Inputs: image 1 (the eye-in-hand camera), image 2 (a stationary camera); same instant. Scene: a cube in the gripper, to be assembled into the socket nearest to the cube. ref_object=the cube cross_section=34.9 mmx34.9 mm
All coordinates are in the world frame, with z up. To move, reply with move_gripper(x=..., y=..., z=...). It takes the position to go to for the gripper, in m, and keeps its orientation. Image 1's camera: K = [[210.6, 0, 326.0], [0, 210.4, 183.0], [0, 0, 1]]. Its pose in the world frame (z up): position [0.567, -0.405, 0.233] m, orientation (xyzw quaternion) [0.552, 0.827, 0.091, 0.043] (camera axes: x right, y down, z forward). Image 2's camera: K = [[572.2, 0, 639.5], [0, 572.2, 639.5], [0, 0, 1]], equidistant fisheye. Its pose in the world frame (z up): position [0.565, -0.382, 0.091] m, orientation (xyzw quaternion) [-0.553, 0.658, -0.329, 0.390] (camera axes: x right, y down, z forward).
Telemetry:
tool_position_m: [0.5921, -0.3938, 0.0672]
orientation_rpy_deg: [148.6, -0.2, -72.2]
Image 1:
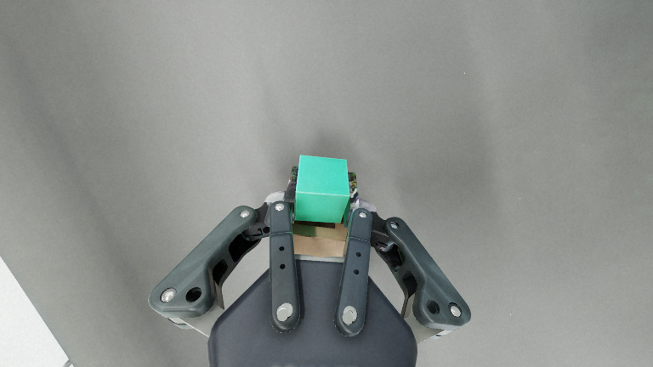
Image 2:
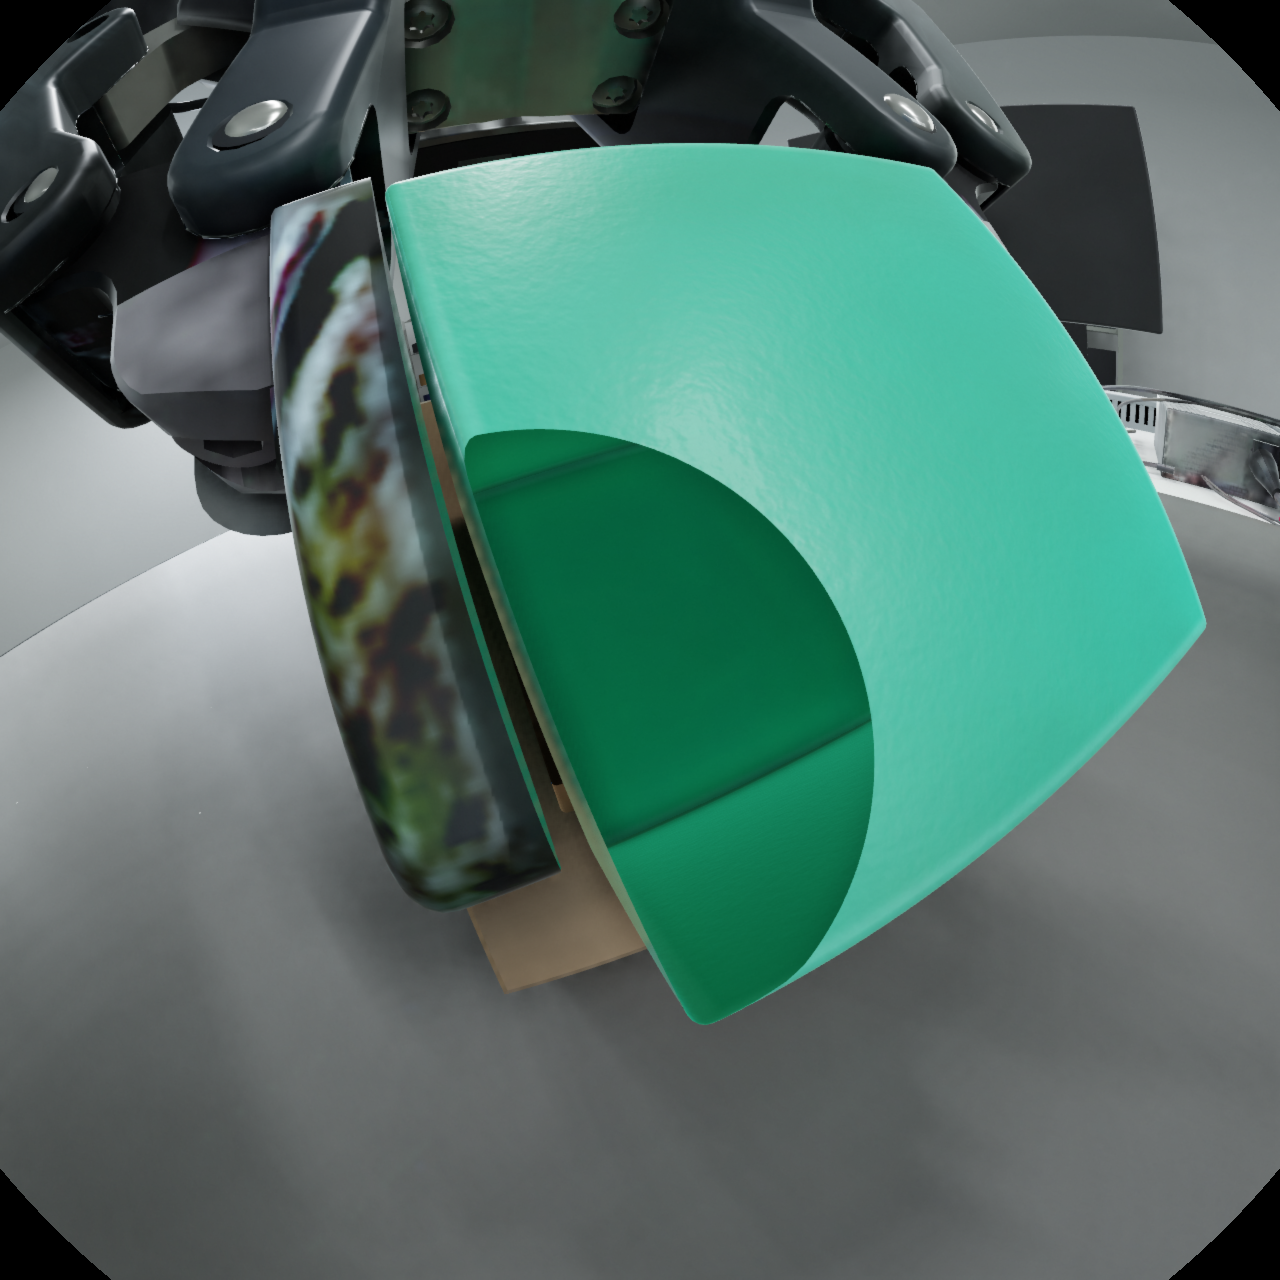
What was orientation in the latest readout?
[148.6, -0.2, -72.2]
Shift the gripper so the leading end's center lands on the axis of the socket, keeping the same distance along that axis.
move_gripper(x=0.5932, y=-0.3937, z=0.0690)
